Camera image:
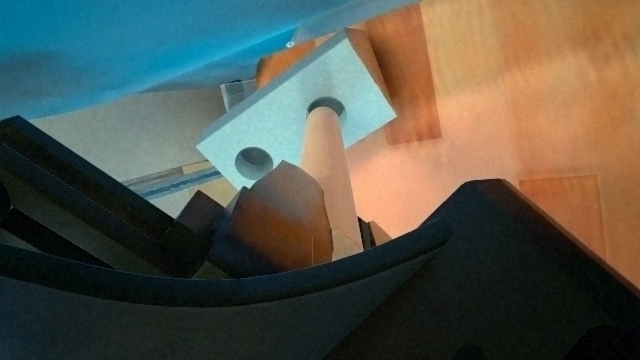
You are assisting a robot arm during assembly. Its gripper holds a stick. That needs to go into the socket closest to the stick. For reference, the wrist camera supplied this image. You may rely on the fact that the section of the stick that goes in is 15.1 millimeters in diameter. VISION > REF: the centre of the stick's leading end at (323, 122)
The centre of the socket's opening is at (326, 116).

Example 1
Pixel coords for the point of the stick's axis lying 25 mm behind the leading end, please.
(323, 137)
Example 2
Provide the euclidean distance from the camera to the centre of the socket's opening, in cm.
18.8 cm
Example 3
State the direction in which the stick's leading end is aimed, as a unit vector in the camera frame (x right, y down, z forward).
[0.00, -0.37, 0.93]
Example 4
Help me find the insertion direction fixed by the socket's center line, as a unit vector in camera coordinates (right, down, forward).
[-0.01, -0.52, 0.85]
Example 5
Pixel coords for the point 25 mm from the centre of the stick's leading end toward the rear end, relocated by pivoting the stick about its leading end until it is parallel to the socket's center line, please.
(324, 147)
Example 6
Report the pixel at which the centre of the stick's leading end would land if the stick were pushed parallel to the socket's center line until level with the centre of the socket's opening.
(322, 120)
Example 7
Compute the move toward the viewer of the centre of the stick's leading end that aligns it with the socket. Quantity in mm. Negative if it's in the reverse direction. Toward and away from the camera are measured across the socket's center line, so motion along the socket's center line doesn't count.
+1.8
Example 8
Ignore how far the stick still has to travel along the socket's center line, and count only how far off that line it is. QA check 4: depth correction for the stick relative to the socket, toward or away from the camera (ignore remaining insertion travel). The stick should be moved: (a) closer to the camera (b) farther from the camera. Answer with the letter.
a
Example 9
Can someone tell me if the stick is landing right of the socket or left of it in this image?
It's landing left of it.
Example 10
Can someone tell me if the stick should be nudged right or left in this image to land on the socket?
It should be nudged right.
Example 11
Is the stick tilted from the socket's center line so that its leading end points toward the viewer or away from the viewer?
away
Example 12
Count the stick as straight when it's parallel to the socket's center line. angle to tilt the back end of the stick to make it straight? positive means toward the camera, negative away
-9.7°
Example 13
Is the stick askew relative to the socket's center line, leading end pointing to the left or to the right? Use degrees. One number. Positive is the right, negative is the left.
0.0
